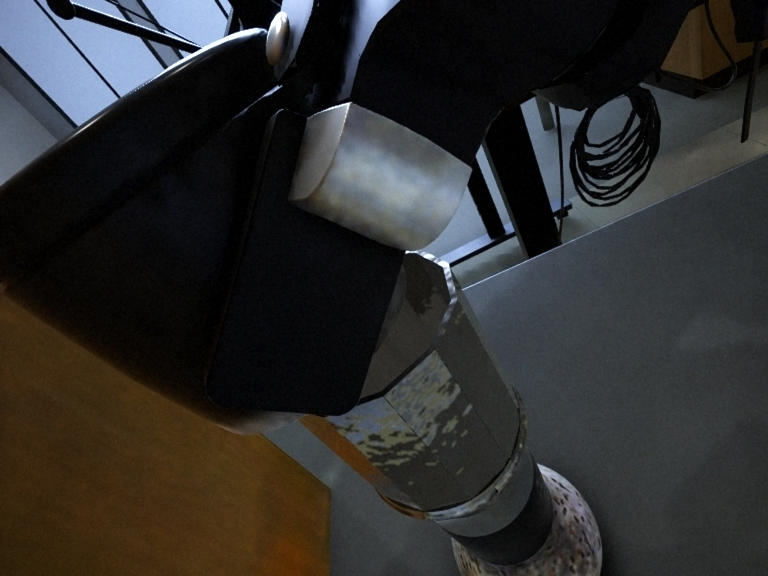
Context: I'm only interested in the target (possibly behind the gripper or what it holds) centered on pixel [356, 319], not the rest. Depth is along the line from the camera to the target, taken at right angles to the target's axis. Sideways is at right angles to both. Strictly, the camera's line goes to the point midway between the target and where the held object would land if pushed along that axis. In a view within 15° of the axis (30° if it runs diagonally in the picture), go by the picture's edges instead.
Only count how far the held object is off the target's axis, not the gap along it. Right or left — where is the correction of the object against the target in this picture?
Right
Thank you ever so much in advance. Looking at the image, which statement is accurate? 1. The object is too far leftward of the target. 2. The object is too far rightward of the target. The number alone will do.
1
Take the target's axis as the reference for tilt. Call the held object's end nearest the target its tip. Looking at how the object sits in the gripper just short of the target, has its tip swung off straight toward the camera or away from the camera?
Its tip has swung 5° toward the camera.
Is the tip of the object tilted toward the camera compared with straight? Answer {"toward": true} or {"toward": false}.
{"toward": true}
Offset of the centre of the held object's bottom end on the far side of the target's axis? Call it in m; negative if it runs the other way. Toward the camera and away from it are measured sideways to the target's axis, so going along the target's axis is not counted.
-0.0006
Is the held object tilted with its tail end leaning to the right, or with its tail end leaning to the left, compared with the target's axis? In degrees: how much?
2 degrees left
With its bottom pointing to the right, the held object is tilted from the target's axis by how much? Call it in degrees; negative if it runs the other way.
2
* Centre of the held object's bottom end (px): (309, 331)
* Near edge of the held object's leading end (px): (347, 389)
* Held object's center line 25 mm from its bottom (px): (229, 248)
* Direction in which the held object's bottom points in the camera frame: [0.53, 0.70, 0.49]
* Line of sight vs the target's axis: 55 degrees
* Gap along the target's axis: 0.0062 m
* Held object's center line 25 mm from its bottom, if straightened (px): (234, 248)
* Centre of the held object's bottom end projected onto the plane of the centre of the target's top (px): (324, 348)
